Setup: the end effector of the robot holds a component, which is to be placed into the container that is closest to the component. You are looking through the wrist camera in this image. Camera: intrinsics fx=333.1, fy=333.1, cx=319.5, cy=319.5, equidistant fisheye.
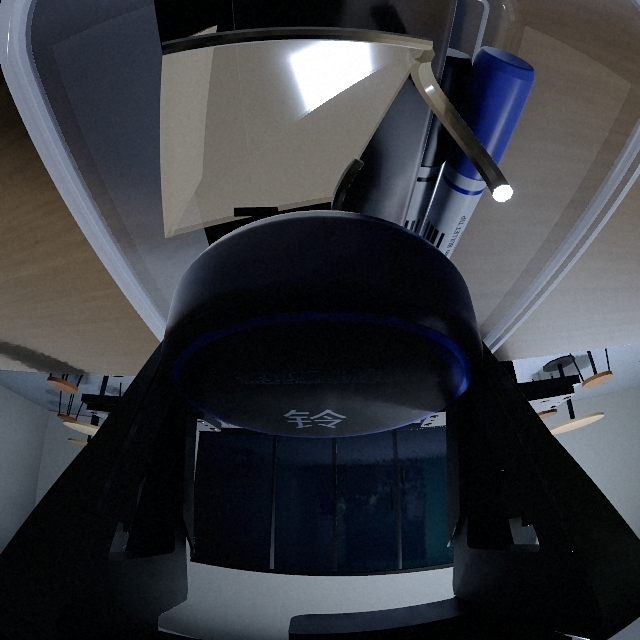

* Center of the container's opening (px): x=340, y=318
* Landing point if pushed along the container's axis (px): x=321, y=316
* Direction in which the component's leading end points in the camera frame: [-0.01, -0.83, 0.56]
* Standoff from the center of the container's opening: 3.9 mm
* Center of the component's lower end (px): x=321, y=328
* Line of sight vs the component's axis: 58°
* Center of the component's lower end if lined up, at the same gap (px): x=340, y=330
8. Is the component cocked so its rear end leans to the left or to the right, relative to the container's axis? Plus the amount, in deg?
1° right
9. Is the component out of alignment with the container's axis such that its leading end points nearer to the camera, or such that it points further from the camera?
Further
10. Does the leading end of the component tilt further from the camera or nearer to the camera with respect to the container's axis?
Further
